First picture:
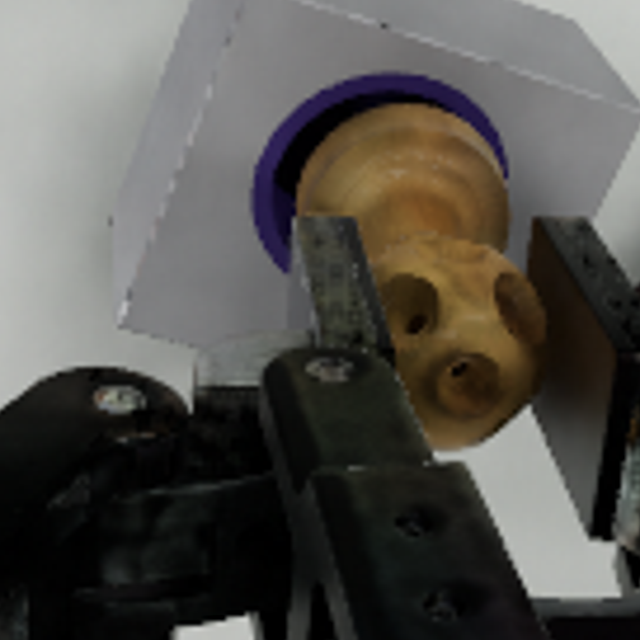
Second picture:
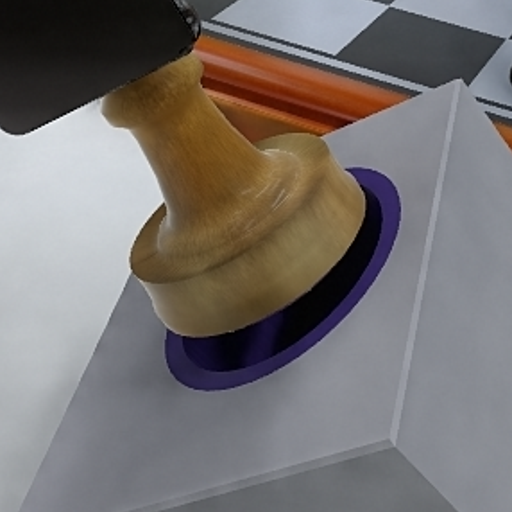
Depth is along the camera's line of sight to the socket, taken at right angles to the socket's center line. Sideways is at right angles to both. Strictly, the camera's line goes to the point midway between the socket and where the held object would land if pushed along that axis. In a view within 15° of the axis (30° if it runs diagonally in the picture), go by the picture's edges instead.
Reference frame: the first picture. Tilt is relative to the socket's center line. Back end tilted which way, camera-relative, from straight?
Toward the camera.

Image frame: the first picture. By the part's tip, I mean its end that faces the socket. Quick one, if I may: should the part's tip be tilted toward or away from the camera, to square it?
Toward

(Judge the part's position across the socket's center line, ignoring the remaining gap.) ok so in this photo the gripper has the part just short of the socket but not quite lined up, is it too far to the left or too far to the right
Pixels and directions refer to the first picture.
too far to the right

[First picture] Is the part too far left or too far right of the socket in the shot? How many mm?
Right, 2.1 mm

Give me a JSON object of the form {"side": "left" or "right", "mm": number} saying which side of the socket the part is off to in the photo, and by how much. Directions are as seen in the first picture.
{"side": "right", "mm": 2.1}
